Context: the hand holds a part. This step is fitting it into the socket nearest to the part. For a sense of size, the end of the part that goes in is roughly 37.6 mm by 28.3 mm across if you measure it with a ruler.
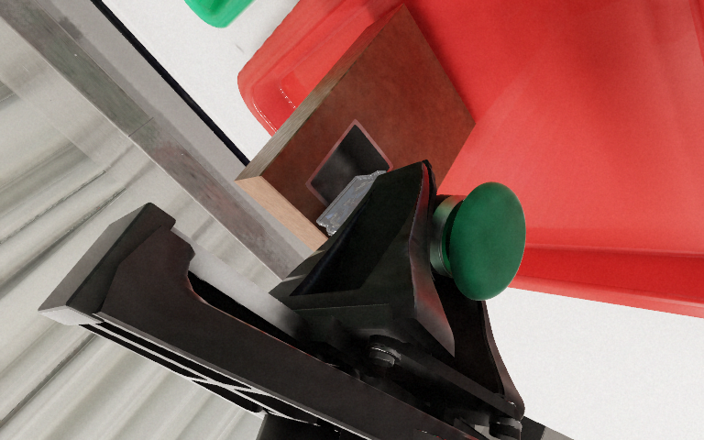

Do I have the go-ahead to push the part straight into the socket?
No. Tilt the part's tail end 4° toward the top of the picture, pivoting on its leading end. Twist it 5° anticlockwise, as seen from its tail end. Shift the part 21.1 mm toward the top of the picture and 2.8 mm away from the viewer. Then push it straight in.
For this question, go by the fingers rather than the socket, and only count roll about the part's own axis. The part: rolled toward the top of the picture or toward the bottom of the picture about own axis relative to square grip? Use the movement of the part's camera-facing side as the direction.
up
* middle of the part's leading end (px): (352, 219)
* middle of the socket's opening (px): (353, 174)
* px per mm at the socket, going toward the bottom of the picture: 2.1
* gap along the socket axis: 1.6 mm
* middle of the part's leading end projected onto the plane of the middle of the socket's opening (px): (350, 219)
